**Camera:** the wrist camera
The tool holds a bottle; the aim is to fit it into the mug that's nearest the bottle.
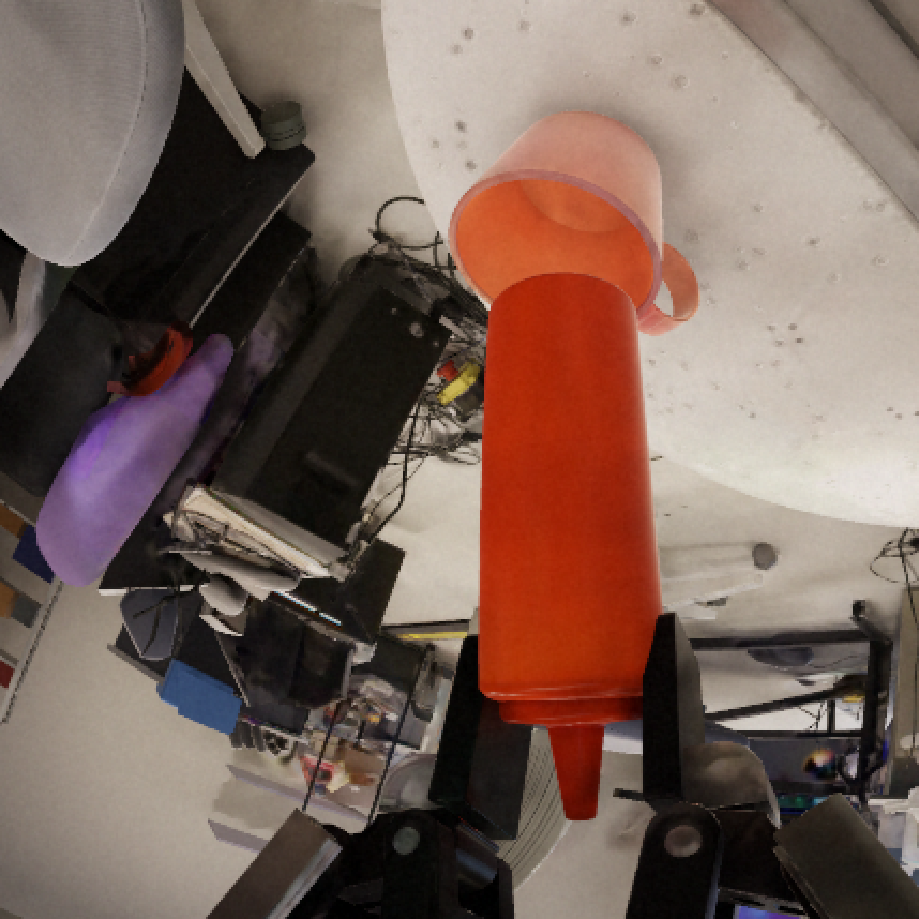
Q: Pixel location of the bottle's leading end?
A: (562,309)
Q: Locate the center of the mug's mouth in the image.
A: (551,263)
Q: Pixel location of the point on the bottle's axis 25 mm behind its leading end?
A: (564,407)
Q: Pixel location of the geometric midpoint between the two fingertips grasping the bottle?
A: (581,642)
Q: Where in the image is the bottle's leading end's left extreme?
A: (494,301)
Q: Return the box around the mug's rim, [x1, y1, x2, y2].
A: [455, 180, 652, 331]
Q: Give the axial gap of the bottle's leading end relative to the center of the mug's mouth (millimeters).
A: 19.4 mm
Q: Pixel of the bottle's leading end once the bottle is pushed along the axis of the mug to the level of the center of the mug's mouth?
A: (581,253)
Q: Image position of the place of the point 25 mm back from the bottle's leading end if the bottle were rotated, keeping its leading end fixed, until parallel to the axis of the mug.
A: (532,397)
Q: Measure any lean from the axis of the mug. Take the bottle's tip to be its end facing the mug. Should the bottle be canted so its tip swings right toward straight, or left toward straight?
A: Right
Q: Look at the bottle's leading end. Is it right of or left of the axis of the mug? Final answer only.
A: Right
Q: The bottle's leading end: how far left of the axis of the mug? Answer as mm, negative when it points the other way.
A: -6.4
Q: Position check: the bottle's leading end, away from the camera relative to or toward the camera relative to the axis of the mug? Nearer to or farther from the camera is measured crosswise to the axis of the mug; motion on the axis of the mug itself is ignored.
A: Toward
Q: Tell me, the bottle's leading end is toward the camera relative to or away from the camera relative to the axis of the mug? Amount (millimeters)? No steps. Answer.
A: Toward, 7.2 mm
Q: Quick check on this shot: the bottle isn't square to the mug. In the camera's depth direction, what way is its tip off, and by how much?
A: Toward the camera, 3°
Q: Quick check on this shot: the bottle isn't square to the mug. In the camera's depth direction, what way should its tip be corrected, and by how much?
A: Away from the camera, 3°
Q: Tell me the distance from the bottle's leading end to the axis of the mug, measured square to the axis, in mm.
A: 9.6 mm
